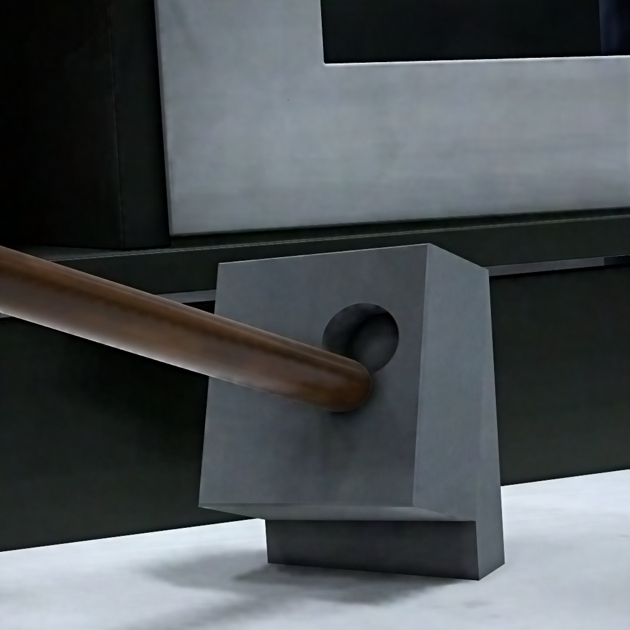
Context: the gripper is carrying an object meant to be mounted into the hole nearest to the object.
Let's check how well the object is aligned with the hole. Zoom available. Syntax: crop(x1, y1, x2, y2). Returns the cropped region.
crop(150, 280, 430, 560)
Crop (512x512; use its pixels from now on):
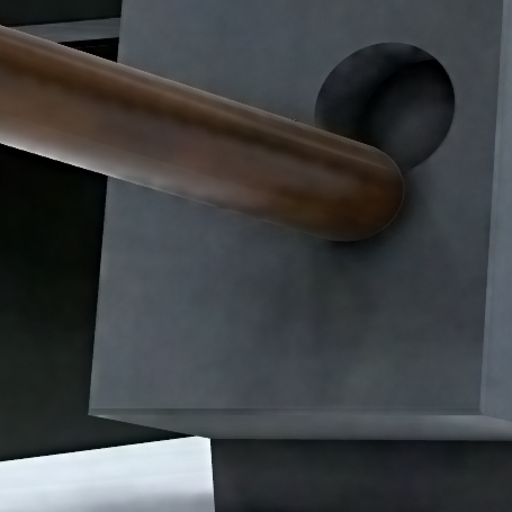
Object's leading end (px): (357, 195)
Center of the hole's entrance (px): (383, 109)
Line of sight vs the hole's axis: 35 deg
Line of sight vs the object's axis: 34 deg
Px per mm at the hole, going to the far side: 6.4
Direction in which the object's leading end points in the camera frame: [0.55, 0.20, 0.81]
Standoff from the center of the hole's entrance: 1.4 mm
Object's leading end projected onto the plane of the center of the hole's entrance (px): (363, 197)

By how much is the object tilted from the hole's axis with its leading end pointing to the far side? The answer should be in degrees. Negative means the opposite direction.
+1
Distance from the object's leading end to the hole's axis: 11.5 mm
